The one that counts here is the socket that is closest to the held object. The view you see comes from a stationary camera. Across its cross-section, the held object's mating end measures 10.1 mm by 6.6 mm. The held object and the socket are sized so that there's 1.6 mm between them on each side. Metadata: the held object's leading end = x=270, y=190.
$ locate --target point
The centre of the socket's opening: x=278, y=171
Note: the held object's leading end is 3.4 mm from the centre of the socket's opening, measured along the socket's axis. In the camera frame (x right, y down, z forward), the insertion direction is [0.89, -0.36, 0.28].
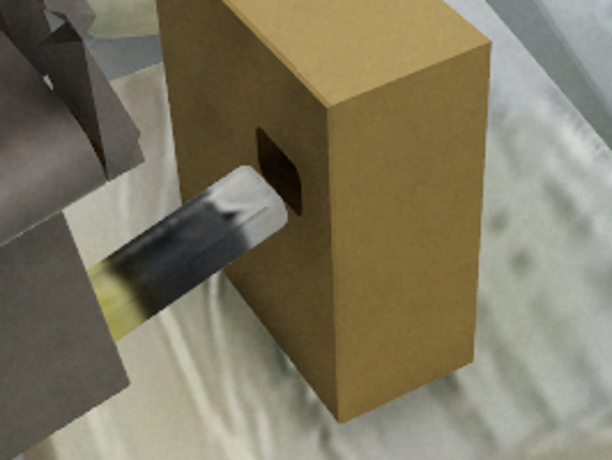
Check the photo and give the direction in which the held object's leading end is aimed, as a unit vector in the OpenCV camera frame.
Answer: [0.82, -0.55, 0.16]
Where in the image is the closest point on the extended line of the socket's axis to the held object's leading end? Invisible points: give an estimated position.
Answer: x=258, y=179
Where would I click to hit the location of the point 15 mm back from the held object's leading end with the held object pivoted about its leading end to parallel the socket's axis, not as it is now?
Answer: x=176, y=229
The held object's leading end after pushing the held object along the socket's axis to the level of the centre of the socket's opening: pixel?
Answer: x=290, y=181
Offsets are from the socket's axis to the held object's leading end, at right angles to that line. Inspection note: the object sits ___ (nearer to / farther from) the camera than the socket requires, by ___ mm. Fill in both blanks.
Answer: Nearer to, 2.9 mm
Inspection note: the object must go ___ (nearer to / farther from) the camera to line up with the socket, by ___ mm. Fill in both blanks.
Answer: Farther from, 2.9 mm
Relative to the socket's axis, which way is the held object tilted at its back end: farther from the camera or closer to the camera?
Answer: farther
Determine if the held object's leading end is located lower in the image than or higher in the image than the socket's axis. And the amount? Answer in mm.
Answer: 2.0 mm lower
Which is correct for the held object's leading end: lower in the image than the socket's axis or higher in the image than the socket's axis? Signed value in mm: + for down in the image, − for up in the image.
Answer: 2.0
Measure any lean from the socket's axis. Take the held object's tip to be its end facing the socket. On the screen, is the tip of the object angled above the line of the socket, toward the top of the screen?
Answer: Yes
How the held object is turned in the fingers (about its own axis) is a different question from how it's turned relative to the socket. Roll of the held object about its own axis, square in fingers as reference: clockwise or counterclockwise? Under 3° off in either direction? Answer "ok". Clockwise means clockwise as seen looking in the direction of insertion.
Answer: ok
